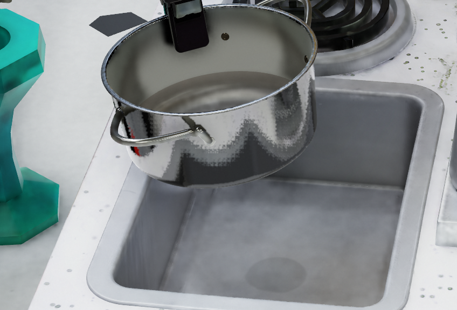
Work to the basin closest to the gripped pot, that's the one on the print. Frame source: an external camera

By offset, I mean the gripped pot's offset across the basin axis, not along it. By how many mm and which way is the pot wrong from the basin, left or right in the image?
31 mm left
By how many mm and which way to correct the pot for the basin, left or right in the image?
31 mm right
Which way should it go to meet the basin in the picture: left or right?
Right
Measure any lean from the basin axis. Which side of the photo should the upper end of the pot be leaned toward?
The right.
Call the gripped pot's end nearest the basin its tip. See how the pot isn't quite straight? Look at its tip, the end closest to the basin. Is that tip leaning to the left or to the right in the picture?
Right
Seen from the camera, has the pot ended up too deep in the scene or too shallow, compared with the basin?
Too deep
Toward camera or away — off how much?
11 mm away from the camera.
